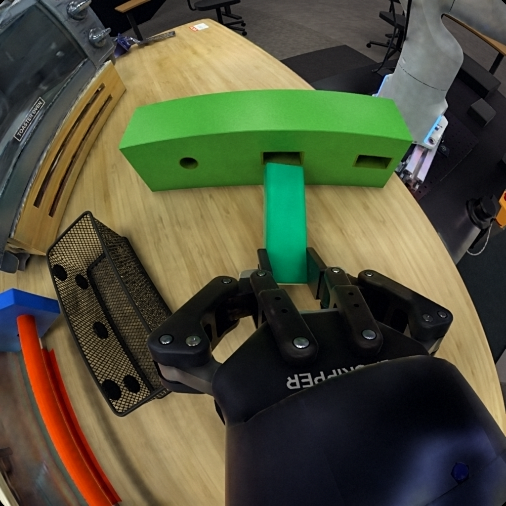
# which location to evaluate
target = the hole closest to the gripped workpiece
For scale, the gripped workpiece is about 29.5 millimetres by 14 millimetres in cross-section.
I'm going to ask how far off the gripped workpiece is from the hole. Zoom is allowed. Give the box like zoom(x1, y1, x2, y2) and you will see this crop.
zoom(180, 130, 360, 310)
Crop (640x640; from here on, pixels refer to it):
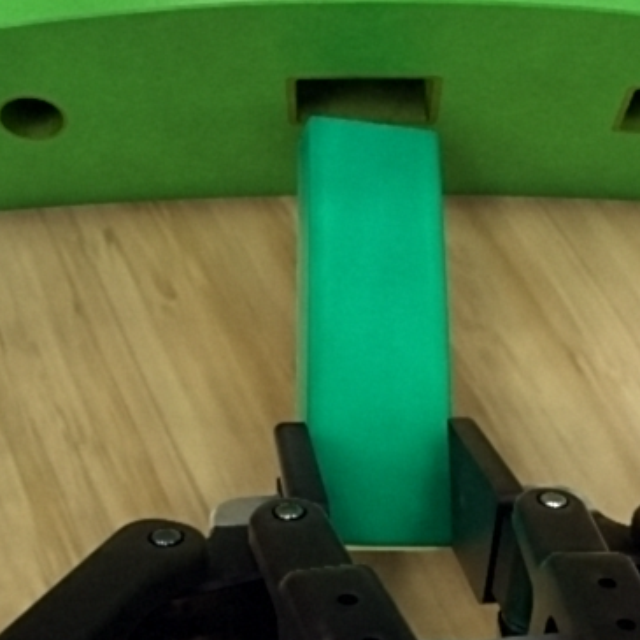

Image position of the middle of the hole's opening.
(363, 100)

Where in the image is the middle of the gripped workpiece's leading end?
(367, 136)

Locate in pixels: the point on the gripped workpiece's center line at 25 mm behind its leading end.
(370, 237)

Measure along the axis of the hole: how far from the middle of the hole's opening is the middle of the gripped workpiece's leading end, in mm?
9.1 mm

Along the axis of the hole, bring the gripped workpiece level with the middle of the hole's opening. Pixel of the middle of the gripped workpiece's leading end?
(365, 106)

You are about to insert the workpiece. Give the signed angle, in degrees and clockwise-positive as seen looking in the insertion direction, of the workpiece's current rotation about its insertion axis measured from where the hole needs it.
+13.1°

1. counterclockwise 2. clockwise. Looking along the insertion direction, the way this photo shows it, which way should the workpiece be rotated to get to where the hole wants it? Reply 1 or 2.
1

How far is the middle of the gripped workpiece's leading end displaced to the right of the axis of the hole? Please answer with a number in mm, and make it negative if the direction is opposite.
0.3

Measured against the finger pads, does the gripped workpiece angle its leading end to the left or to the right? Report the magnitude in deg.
2.7° right

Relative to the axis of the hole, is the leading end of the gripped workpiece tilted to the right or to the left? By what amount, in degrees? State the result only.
1.1° right

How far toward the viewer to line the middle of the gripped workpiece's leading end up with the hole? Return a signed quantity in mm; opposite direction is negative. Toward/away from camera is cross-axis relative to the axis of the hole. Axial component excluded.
1.9

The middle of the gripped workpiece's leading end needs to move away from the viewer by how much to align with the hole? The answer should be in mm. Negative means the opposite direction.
-1.9

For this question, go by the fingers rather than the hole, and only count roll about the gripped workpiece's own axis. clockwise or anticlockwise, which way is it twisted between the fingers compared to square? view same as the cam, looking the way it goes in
clockwise

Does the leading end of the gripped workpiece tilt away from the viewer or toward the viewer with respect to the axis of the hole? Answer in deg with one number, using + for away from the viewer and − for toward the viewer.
-7.5

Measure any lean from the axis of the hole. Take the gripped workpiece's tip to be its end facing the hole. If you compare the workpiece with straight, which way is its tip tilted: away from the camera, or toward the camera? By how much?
Toward the camera, 7.5 degrees
